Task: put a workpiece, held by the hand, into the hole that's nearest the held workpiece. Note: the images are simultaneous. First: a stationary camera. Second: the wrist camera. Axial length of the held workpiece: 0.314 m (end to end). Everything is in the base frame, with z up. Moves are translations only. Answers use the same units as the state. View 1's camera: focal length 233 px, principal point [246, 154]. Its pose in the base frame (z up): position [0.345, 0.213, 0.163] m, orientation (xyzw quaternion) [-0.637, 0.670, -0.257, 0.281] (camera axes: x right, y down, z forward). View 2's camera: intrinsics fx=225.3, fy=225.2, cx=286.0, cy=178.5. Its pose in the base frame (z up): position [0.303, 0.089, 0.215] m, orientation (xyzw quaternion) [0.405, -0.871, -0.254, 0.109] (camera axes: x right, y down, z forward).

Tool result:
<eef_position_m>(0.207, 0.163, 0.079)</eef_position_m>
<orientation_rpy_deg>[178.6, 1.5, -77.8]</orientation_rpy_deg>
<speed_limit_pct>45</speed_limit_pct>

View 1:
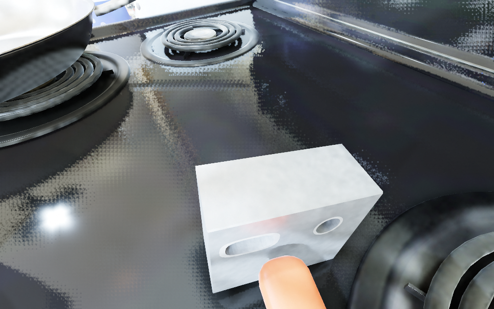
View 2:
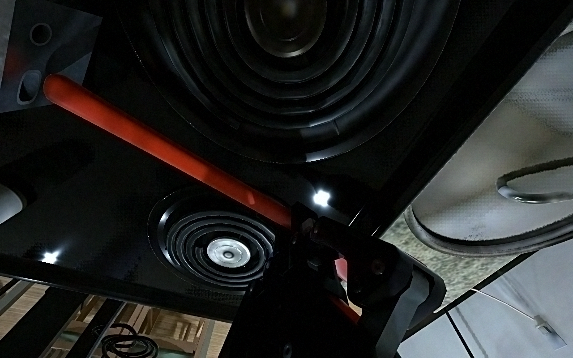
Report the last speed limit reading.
45%
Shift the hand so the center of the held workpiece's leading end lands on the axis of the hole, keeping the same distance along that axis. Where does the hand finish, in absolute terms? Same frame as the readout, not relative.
(0.205, 0.170, 0.081)
